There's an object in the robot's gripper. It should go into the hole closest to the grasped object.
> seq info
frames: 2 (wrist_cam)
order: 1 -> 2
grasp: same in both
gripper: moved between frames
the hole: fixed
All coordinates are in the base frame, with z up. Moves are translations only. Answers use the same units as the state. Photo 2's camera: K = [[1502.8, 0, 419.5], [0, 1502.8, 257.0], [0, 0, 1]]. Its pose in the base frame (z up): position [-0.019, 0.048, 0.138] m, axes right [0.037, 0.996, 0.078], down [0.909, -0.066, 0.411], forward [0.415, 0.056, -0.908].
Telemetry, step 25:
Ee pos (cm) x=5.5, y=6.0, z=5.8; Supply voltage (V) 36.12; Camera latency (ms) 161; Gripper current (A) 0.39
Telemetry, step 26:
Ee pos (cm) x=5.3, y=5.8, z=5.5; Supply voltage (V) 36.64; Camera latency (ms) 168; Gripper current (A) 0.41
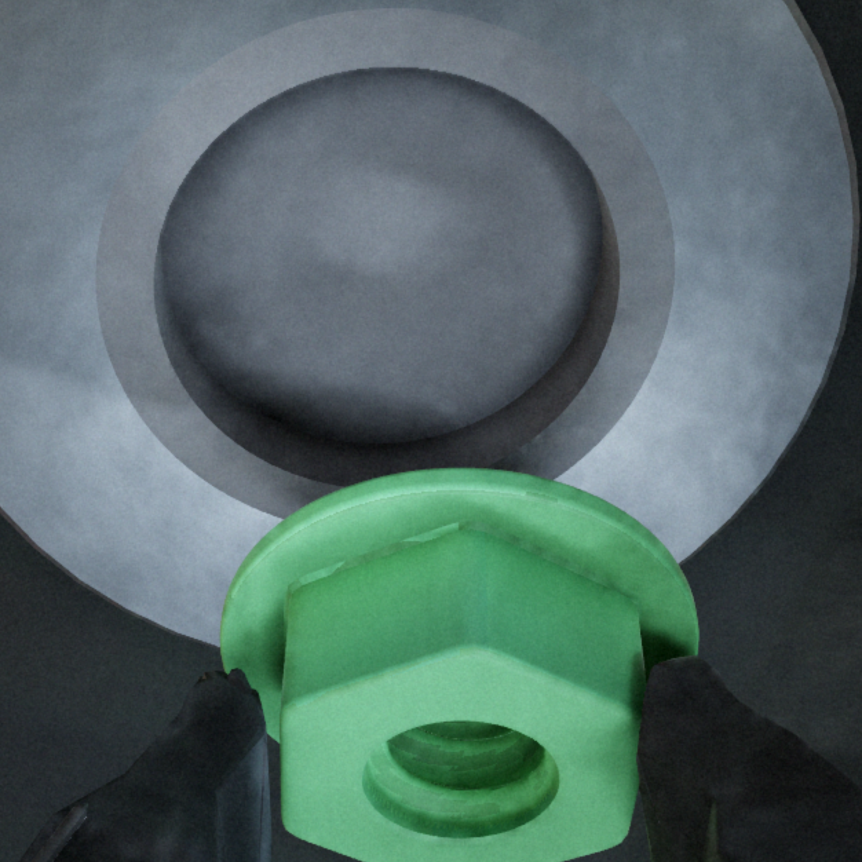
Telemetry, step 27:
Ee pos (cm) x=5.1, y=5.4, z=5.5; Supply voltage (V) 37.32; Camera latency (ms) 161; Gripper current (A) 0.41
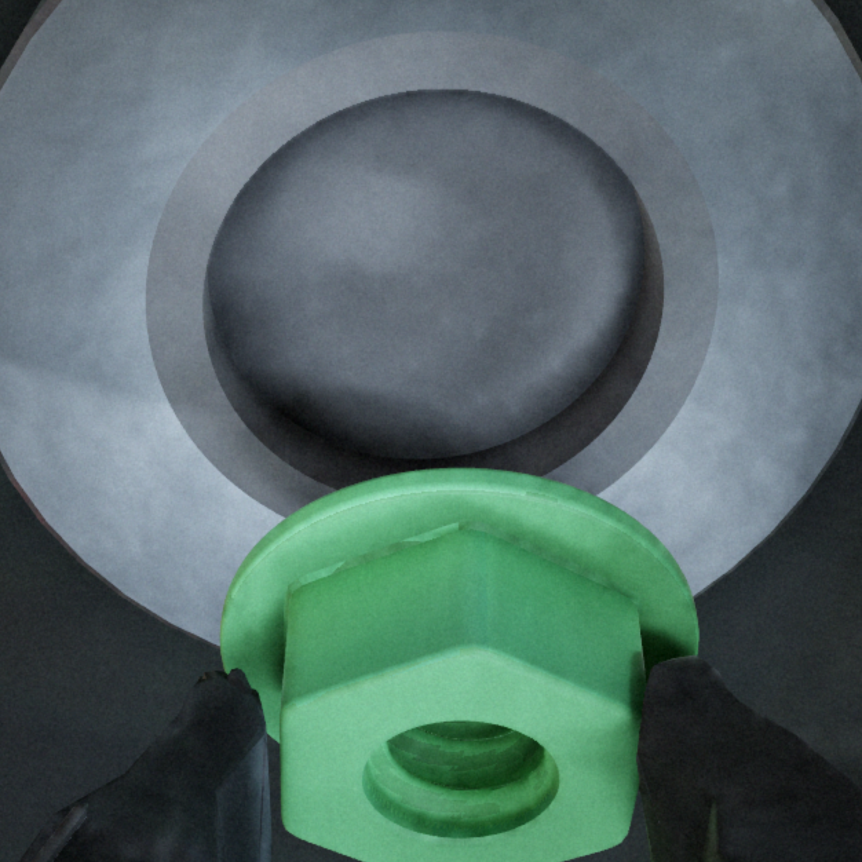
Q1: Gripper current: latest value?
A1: 0.41 A

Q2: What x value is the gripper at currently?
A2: 5.1 cm
